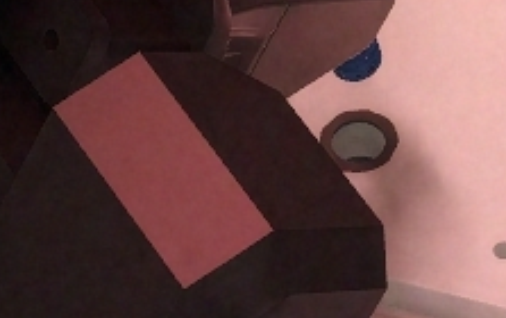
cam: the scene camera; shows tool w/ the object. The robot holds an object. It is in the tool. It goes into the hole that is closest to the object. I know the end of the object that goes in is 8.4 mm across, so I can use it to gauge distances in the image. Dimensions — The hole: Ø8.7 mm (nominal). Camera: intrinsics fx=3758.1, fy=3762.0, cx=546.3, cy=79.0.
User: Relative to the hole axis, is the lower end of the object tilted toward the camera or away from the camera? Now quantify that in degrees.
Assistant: 3° away
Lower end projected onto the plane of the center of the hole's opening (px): [360, 137]
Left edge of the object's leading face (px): [330, 64]
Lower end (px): [356, 60]
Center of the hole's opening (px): [358, 140]
